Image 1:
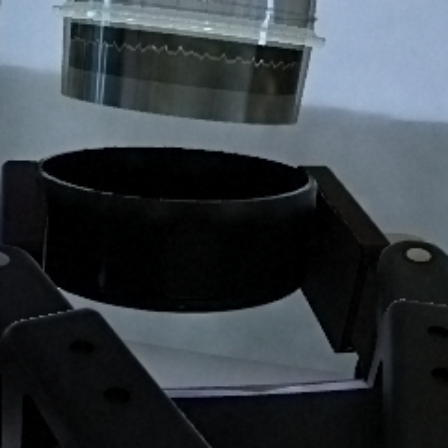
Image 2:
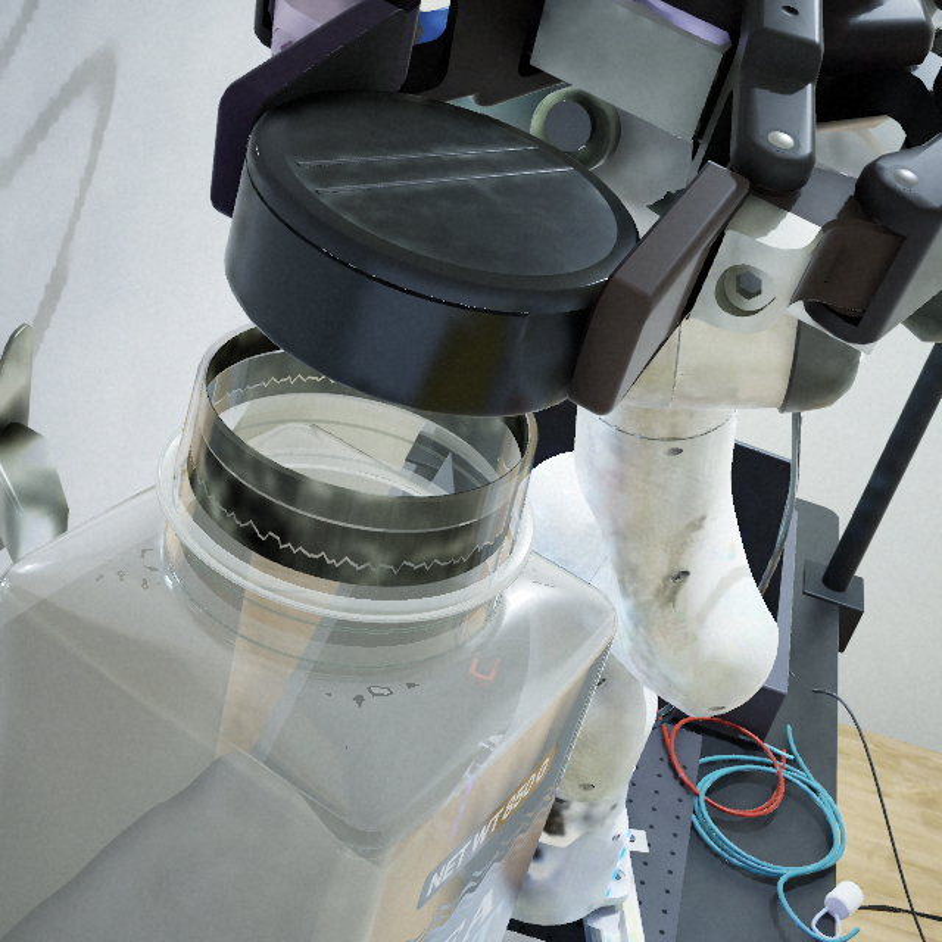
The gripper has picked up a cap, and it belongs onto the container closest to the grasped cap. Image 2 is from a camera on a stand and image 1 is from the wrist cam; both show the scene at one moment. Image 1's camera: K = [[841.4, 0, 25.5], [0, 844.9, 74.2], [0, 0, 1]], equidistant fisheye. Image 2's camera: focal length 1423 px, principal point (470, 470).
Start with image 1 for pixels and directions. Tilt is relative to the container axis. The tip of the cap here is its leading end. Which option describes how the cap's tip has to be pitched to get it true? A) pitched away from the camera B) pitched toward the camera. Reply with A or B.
A

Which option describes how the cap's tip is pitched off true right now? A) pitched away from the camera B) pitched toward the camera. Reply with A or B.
B

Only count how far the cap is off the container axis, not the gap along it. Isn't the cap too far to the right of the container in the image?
Yes

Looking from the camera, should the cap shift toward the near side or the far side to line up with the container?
Far side

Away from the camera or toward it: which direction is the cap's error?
Toward the camera.

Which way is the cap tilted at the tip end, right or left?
Left

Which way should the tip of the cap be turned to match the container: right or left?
Right

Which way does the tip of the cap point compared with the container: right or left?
Left
